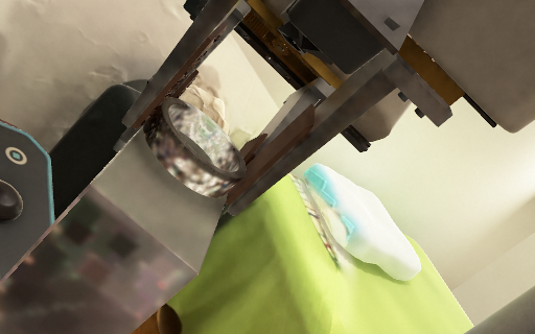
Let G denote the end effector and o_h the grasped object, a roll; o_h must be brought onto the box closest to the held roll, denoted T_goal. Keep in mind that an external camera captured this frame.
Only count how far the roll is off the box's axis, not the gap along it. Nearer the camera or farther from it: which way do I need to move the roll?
Nearer the camera.
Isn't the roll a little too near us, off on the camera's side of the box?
No
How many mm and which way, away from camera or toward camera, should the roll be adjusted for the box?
5.8 mm toward the camera.
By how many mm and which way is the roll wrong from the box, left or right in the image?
2.6 mm left
